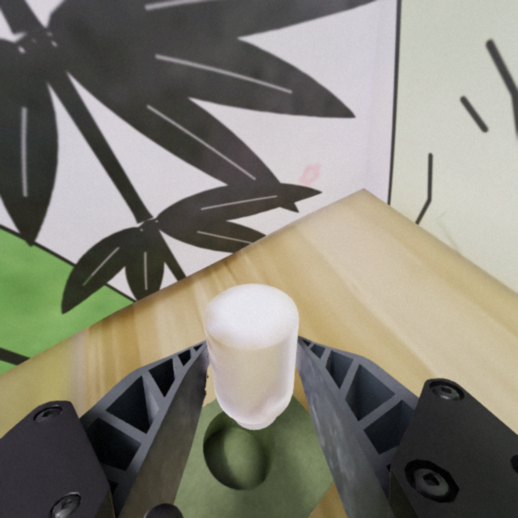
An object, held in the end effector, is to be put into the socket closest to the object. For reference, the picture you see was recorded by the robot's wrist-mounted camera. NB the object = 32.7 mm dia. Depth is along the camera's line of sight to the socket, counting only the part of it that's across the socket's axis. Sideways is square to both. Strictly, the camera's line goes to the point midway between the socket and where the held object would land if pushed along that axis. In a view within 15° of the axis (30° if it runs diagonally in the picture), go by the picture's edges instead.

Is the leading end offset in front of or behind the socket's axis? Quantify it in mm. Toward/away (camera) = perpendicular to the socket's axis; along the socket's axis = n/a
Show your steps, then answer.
Leading end at [255, 404], socket at [240, 444]
Gap along the axis ≈ 31.7 mm
Pushed straight in, it lands at [240, 440]
Its miss has a component of 2.9 px away from the viewer
Scale that way ≈ 2.08 px/mm
Offset = 2.9 / 2.08 = 1.4 mm
=> behind, 1.4 mm
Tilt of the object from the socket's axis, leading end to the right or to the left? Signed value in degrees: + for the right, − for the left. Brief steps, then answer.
Leading end at [255, 404]
50 mm back along its center line: [251, 323]
If it were straight, that would be at [287, 322]
The difference has a component of 32.7 px to the left
At about 2.82 px/mm, that's 32.7 / 2.82 = 11.6 mm
Its rear end leans asin(11.6 / 50) = 13° that way, so its leading end points to the right
=> 13
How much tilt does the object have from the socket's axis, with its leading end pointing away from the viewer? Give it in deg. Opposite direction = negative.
7
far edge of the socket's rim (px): [253, 411]
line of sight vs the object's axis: 30°
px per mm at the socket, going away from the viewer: 2.1
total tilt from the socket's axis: 15°
